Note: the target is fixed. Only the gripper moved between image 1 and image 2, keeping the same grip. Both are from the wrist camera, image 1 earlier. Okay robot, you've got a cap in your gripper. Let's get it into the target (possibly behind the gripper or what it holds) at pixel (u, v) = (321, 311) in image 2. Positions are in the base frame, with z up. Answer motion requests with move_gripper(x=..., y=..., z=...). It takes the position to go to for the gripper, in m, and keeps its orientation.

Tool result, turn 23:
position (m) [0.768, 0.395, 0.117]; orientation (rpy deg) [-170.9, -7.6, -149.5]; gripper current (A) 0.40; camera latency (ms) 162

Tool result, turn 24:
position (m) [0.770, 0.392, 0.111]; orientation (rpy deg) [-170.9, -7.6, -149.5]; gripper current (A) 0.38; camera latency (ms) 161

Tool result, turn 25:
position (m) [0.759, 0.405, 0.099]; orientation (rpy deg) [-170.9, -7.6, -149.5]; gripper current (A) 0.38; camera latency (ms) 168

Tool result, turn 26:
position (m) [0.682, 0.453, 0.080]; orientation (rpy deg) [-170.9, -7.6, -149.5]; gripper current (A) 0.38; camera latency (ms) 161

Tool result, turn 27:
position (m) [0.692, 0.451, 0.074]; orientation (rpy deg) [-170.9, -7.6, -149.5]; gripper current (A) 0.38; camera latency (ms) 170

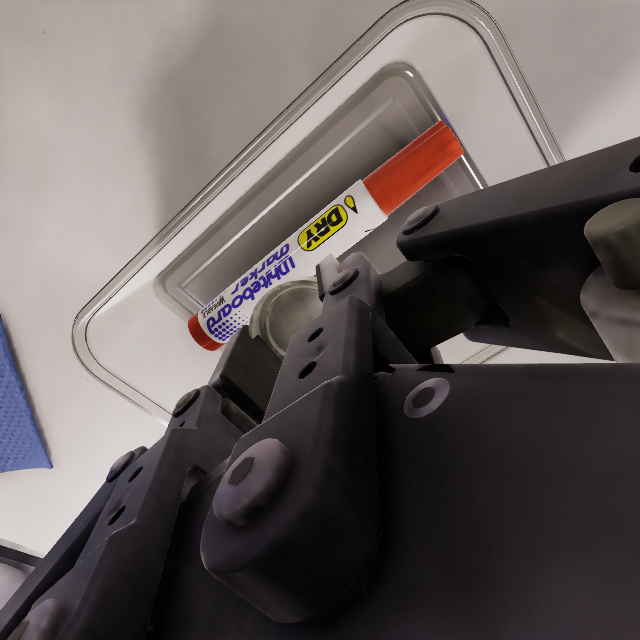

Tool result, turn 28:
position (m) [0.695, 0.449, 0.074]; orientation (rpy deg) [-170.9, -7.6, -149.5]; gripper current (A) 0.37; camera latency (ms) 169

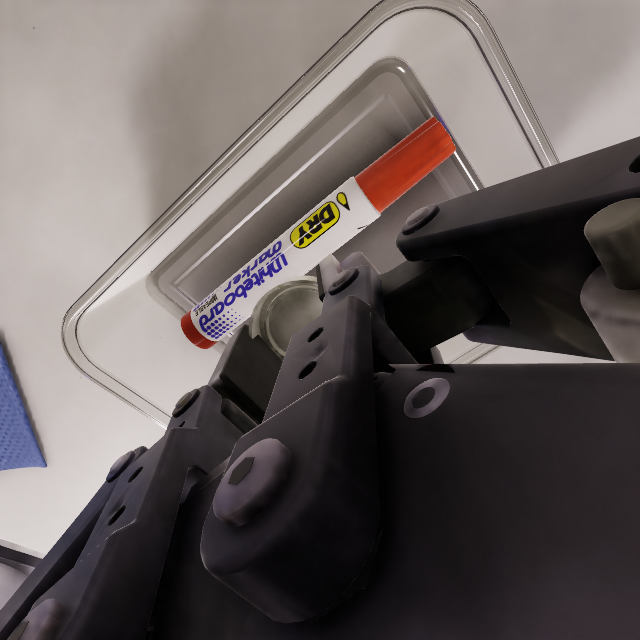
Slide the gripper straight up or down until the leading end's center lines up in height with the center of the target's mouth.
move_gripper(x=0.695, y=0.449, z=0.067)
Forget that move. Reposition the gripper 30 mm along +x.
move_gripper(x=0.725, y=0.449, z=0.074)
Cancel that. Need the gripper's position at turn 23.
[0.768, 0.395, 0.117]
